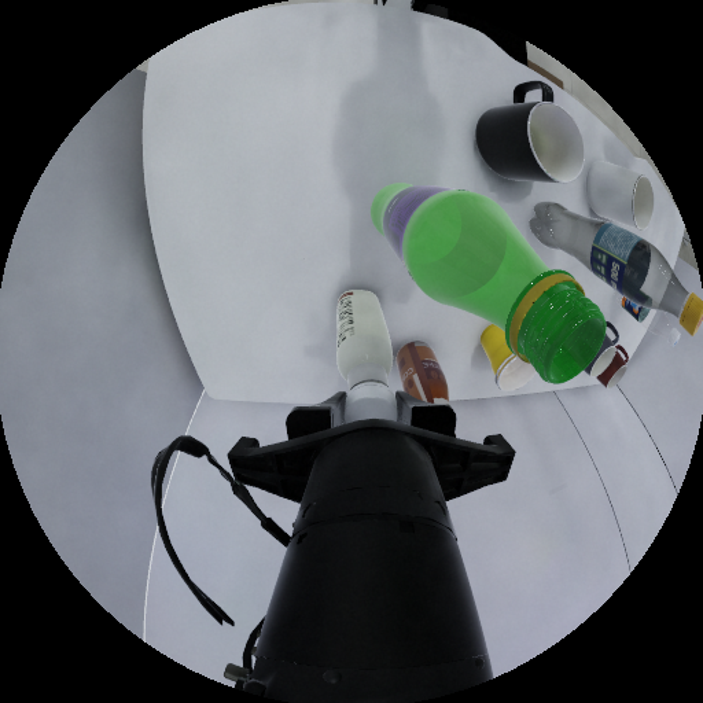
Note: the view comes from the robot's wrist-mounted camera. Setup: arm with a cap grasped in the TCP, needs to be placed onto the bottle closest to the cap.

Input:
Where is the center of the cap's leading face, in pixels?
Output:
(370, 403)
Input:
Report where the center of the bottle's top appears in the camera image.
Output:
(369, 393)
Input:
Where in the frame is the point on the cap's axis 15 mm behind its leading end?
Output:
(371, 416)
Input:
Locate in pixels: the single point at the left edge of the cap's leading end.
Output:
(345, 405)
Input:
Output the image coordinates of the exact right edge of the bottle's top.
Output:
(389, 390)
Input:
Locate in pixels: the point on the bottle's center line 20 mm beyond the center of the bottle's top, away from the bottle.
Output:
(371, 413)
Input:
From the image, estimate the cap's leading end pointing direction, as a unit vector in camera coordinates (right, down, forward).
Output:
[0.06, -0.41, 0.91]
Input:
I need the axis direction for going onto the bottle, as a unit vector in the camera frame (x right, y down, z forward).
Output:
[-0.05, -0.63, 0.77]
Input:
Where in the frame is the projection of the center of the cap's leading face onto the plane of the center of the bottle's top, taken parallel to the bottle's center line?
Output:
(369, 390)
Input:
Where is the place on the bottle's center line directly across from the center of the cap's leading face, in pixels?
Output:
(371, 406)
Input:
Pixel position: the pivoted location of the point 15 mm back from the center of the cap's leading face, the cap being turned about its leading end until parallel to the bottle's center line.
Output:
(372, 419)
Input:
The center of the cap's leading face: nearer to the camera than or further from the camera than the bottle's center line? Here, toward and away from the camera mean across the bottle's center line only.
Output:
nearer
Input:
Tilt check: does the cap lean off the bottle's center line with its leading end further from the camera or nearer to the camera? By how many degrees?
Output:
further, 16°
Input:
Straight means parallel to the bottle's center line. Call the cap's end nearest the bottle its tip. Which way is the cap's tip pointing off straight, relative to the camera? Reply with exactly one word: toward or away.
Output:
away
